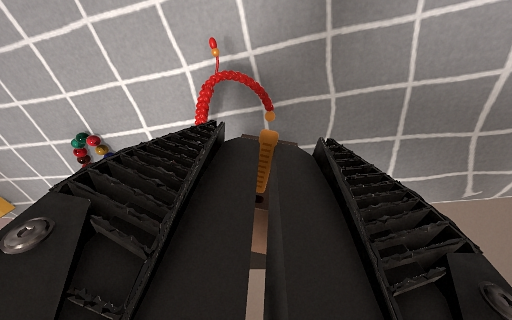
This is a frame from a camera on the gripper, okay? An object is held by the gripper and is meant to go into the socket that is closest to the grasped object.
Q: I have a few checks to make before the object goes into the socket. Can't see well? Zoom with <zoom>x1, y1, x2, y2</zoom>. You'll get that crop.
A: <zoom>190, 110, 310, 230</zoom>
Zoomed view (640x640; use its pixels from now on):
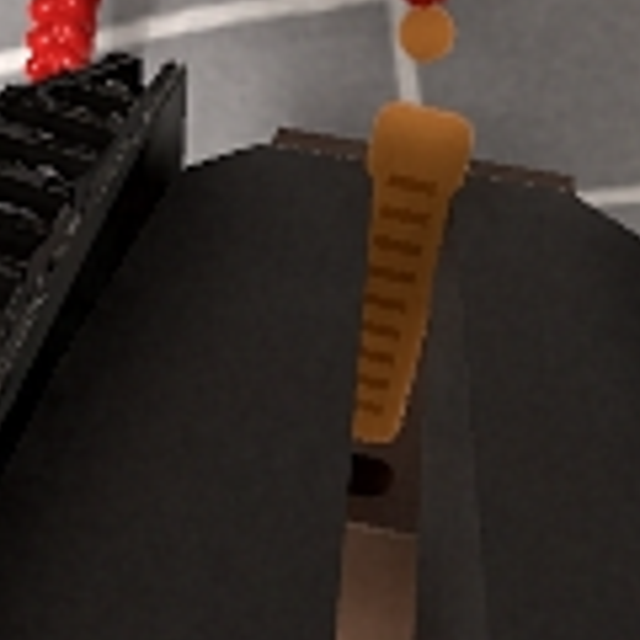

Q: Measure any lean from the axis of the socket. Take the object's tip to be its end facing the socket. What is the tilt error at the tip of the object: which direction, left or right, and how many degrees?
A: Left, 3.5°

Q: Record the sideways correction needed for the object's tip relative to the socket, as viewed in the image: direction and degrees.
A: Right, 3.5°

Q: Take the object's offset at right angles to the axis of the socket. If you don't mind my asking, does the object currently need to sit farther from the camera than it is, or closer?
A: farther

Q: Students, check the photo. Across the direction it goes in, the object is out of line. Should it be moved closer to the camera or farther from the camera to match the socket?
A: Farther

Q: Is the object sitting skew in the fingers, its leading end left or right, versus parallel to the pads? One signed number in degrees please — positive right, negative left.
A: -1.7

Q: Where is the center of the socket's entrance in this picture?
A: (348, 472)

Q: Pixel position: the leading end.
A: (355, 431)

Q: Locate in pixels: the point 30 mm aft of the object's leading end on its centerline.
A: (427, 116)

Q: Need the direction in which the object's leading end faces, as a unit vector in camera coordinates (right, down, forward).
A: [-0.17, 0.83, 0.53]

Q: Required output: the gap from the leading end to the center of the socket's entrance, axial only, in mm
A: 7.1 mm

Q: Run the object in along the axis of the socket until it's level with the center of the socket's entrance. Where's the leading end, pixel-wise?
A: (347, 490)
